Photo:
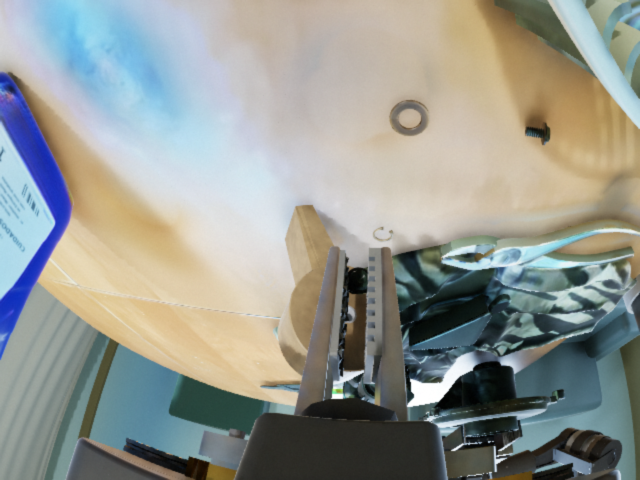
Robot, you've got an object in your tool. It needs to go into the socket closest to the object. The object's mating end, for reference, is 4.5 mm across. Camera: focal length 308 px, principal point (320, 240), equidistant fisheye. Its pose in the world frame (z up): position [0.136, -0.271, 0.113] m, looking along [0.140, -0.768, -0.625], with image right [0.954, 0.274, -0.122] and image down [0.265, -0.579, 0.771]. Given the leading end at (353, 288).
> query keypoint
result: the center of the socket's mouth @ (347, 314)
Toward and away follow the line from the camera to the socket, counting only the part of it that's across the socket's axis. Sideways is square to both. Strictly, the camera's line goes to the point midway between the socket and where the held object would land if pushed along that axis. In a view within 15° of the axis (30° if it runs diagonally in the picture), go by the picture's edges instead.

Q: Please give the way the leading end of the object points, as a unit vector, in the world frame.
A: [0.11, -0.98, -0.17]

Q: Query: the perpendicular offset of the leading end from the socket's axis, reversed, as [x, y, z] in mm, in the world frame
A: [4.1, 0.0, 2.4]

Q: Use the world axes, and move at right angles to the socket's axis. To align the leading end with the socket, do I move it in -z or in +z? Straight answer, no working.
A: +z

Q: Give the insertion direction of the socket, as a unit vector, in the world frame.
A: [0.00, -1.00, 0.00]

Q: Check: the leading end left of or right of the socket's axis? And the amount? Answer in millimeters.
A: Left, 4.7 mm

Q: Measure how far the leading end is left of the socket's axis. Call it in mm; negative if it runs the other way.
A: 4.7

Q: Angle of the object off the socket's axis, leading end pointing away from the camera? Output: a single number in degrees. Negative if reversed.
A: 12

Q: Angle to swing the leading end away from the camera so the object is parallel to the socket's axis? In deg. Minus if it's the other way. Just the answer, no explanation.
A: -12
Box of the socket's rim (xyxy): [339, 306, 354, 321]
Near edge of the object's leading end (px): (349, 293)
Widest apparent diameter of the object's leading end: 12 px
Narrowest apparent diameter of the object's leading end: 11 px
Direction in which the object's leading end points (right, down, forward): [-0.14, 0.46, 0.87]
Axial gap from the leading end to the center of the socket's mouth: 16.9 mm
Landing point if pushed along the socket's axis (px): (338, 306)
